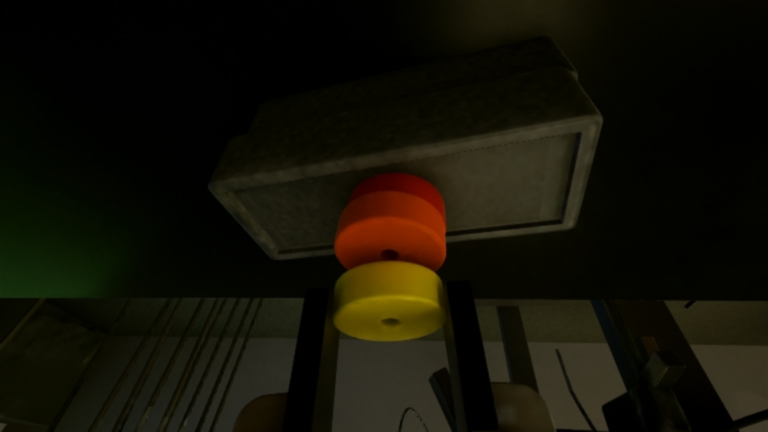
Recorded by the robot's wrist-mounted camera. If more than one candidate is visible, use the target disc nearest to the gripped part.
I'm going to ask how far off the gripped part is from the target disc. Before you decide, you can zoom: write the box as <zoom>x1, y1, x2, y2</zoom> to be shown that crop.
<zoom>260, 140, 480, 360</zoom>
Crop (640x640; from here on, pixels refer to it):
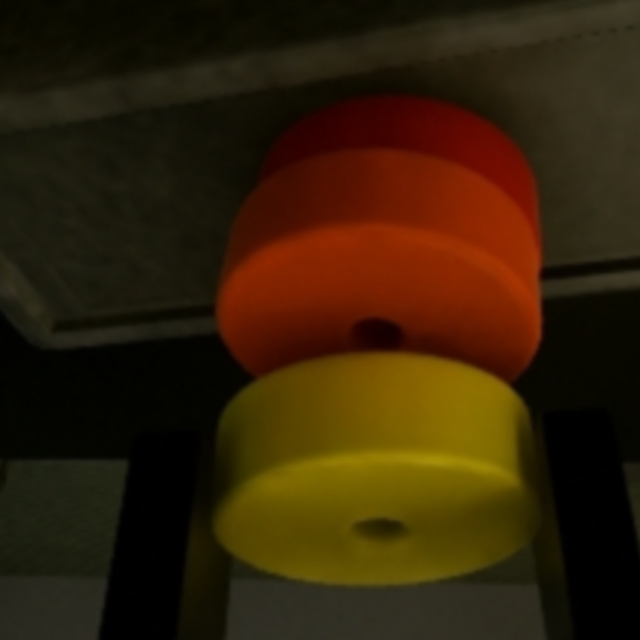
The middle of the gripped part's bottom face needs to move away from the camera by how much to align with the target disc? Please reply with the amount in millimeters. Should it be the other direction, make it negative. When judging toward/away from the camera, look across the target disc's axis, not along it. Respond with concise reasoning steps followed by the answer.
Leading end at (374, 429), target disc at (376, 339)
Gap along the axis ≈ 4.2 mm
Pushed straight on, it lands at (376, 396)
Its miss has a component of 56.9 px farther from the camera
Scale that way ≈ 5.13 px/mm
Offset = 56.9 / 5.13 = 11.1 mm
So: -11.1
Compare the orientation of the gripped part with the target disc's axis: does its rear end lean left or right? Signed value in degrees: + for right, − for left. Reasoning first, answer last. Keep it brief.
Leading end at (374, 429)
10 mm back along its center line: (376, 518)
If it were straight, that would be at (368, 516)
The difference has a component of 8.1 px right
At about 9.76 px/mm, that's 8.1 / 9.76 = 0.8 mm
Its rear end leans asin(0.8 / 10) = 5° that way, so its leading end points left
So: +5
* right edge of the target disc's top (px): (541, 349)
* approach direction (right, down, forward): [0.06, -0.74, 0.67]
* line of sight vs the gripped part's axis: 63°
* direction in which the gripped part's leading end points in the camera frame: [-0.02, -0.77, 0.64]
